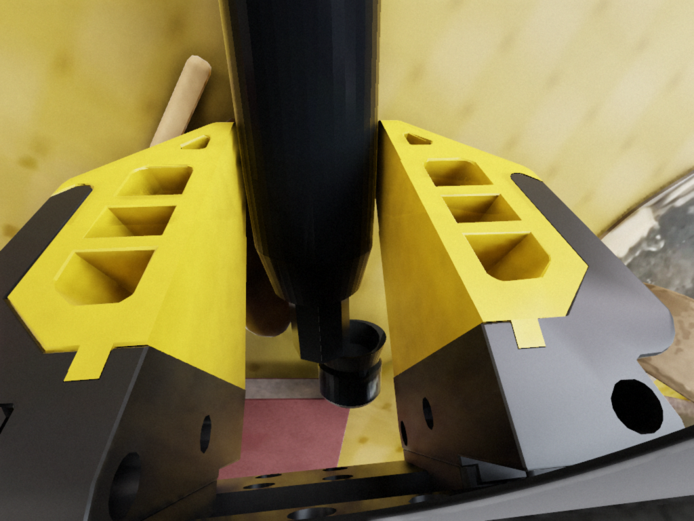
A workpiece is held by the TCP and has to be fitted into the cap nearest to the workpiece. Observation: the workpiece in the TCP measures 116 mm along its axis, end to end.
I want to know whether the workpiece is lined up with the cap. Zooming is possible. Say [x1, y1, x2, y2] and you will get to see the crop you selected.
[130, 140, 430, 440]
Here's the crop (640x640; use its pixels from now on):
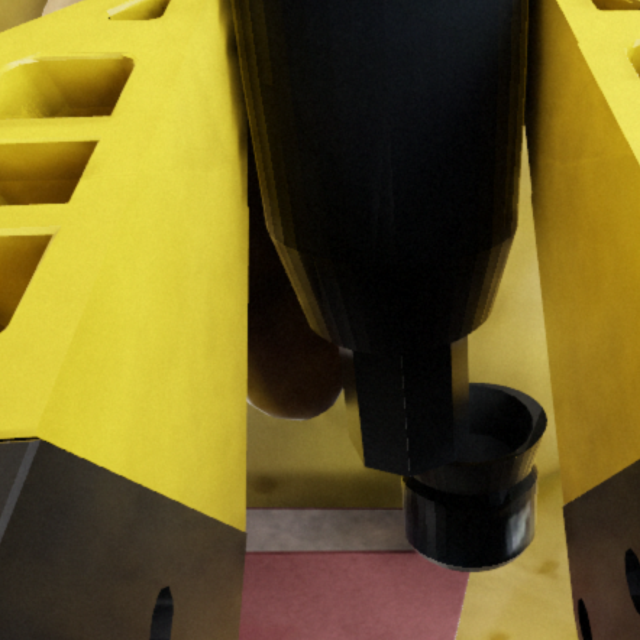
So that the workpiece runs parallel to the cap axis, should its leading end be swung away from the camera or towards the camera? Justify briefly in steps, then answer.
If it were straight, the workpiece would be seen about 53° from end-on
It's seen about 50° from end-on
Its rear end leans 53 - 50 = 3° towards the camera, so its leading end points away from the camera
Final answer: towards
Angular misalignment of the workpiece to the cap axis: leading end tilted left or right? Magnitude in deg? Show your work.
Leading end at (409, 435)
50 mm back along its center line: (393, 129)
If it were straight, that would be at (399, 124)
The difference has a component of 5.4 px left
At about 7.73 px/mm, that's 5.4 / 7.73 = 0.7 mm
Its rear end leans asin(0.7 / 50) = 1° that way, so its leading end points right
Final answer: 1° right
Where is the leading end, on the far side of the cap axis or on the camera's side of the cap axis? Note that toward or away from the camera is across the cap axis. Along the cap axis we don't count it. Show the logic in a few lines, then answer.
Leading end at (409, 435), cap at (470, 421)
Gap along the axis ≈ 4.2 mm
Pushed straight in, it lands at (410, 456)
Its miss has a component of 33.7 px towards the camera
Scale that way ≈ 3.77 px/mm
Offset = 33.7 / 3.77 = 8.9 mm
Final answer: camera's side
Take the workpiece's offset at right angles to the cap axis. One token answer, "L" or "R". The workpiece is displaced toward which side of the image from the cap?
L
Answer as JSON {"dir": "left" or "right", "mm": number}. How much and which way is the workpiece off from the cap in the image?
{"dir": "left", "mm": 10.1}
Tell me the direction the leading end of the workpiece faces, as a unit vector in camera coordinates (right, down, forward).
[0.01, 0.89, 0.45]
